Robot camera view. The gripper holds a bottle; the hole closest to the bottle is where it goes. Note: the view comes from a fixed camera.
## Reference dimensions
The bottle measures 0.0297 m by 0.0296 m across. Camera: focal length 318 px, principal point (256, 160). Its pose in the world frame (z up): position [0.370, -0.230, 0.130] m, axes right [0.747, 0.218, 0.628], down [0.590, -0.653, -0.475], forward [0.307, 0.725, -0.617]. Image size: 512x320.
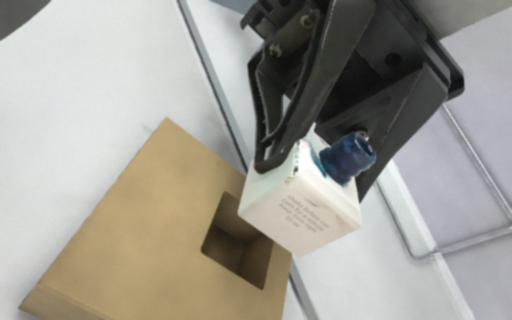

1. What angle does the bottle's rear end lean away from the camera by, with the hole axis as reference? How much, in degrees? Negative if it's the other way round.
5

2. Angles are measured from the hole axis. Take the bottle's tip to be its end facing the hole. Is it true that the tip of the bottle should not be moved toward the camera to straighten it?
Yes

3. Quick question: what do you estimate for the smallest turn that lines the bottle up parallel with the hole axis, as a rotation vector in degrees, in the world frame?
[6, 0, 0]

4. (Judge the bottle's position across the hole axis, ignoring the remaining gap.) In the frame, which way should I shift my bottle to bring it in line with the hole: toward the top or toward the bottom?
bottom

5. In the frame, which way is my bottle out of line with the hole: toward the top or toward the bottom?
top

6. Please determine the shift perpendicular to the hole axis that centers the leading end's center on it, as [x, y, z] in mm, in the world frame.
[3.2, -3.2, 0.0]

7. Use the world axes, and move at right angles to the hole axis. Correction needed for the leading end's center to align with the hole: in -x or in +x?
+x

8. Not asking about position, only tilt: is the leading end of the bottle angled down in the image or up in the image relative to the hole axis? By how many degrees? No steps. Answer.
Down, 3°

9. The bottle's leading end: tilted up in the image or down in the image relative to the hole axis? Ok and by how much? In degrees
Down, 3°

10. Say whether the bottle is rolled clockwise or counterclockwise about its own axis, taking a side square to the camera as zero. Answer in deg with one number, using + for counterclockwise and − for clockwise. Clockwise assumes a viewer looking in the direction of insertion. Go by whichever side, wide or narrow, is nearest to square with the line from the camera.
32

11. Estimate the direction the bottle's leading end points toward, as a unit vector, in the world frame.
[-0.01, -0.11, -0.99]
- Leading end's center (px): (273, 208)
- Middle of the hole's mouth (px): (242, 238)
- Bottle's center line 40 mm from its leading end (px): (361, 148)
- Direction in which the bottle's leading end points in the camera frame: [-0.65, 0.54, 0.53]
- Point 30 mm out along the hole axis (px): (293, 210)
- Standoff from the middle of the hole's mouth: 21.6 mm
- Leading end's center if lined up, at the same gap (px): (277, 219)
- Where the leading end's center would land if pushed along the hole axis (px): (238, 227)
